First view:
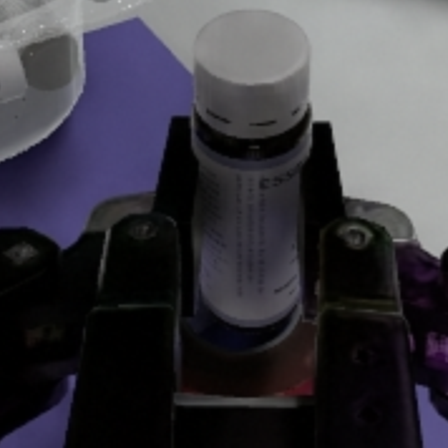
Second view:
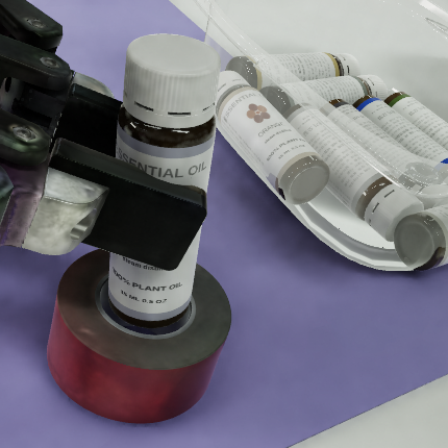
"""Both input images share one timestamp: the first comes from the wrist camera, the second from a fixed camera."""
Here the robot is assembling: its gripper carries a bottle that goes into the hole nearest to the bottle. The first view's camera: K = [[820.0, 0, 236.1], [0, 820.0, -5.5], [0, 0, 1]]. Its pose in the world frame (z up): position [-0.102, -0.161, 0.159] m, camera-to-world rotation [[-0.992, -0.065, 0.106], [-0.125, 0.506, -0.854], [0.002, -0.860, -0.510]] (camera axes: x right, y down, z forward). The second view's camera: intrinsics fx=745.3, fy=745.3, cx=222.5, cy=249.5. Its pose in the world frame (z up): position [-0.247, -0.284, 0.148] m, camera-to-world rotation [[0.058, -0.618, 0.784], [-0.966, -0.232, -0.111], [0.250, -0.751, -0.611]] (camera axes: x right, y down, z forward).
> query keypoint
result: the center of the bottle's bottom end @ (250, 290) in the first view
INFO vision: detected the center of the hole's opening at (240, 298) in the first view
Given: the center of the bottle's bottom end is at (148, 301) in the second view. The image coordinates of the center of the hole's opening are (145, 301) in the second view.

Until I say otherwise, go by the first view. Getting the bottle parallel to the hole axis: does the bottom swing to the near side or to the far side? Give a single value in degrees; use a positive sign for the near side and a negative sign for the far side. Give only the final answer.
6.7

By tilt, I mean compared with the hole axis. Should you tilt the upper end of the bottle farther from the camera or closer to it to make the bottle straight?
farther

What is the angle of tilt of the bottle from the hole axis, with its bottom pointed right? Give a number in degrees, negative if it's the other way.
0.5

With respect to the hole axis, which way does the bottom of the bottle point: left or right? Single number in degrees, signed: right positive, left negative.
0.5

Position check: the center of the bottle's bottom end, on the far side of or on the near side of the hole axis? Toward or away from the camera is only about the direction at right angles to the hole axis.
far side

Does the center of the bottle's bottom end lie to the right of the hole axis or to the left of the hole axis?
right
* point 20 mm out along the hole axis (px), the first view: (241, 239)
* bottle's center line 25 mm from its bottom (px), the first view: (251, 224)
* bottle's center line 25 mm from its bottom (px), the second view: (155, 233)
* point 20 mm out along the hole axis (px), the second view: (159, 249)
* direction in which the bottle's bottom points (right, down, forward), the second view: [-0.14, 0.77, 0.62]
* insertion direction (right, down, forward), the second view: [-0.25, 0.75, 0.61]
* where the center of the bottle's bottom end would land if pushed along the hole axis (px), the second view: (147, 307)
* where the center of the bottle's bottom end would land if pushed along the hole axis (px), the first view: (250, 296)
